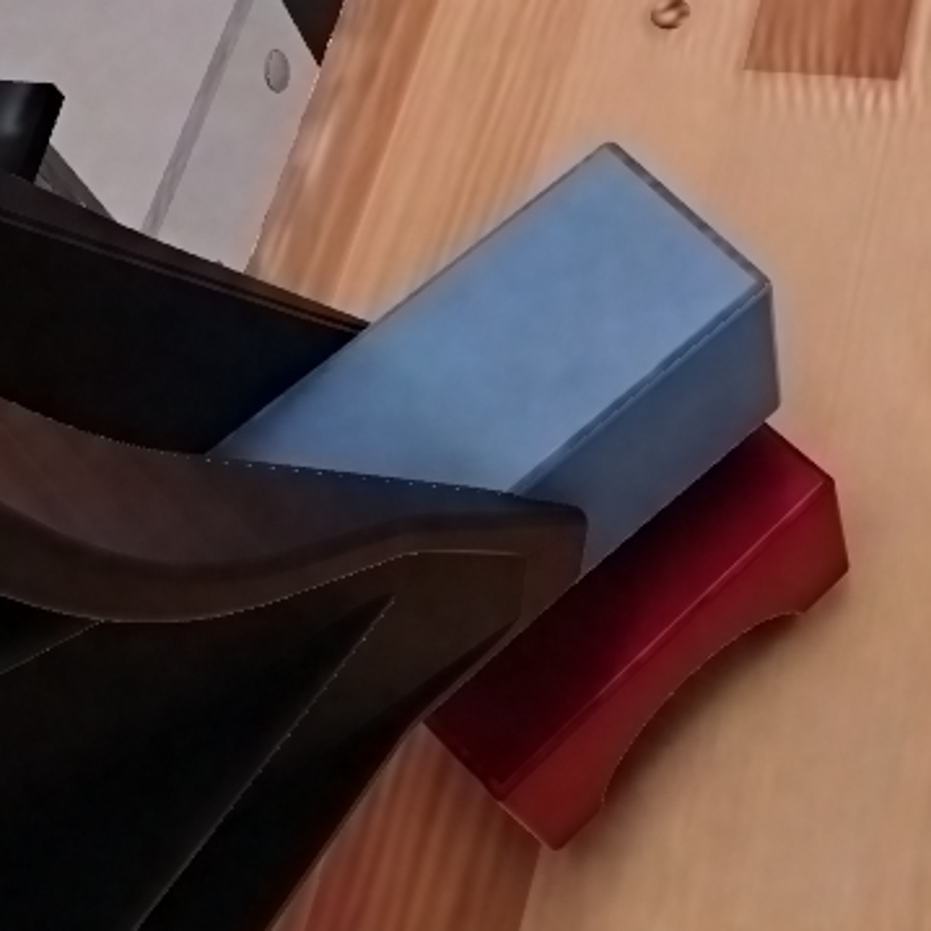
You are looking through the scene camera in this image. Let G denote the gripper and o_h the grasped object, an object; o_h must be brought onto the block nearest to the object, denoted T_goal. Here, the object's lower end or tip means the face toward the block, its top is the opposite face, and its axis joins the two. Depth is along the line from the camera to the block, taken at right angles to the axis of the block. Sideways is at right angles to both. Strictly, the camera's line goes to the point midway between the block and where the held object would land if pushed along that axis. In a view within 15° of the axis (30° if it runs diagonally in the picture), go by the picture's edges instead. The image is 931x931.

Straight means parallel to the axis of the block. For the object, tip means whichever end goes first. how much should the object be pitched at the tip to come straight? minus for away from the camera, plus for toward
+3°
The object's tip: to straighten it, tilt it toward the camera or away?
Toward, by 3°.
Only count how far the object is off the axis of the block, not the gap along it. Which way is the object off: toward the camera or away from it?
Away from the camera, 6.9 mm.
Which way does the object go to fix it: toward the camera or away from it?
Toward the camera, 6.9 mm.
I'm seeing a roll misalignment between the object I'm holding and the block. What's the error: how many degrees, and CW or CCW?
2° CW
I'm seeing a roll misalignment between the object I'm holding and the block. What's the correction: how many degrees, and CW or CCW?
2° CCW
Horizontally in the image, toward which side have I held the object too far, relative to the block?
The left.
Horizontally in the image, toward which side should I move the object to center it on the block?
The right.
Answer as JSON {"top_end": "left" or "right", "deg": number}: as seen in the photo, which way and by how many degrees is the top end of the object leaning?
{"top_end": "right", "deg": 3}
